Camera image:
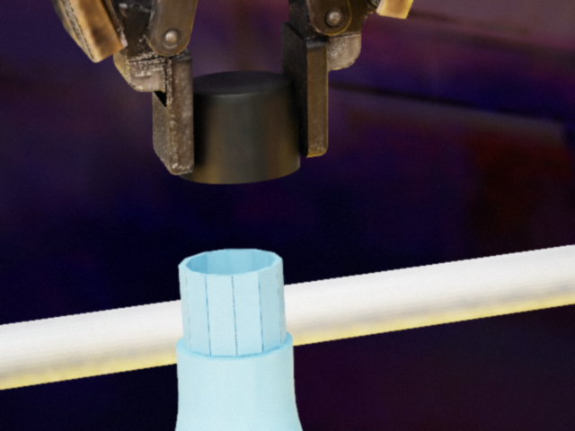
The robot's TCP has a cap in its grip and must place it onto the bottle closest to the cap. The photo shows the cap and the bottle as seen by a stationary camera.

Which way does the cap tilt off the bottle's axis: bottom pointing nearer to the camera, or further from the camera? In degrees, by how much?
0°
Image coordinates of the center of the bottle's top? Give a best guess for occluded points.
[230, 261]
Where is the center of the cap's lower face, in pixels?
[239, 169]
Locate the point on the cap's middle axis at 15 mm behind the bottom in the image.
[235, 121]
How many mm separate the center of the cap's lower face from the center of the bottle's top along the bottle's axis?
28.8 mm
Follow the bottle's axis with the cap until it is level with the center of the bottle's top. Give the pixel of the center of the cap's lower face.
[244, 260]
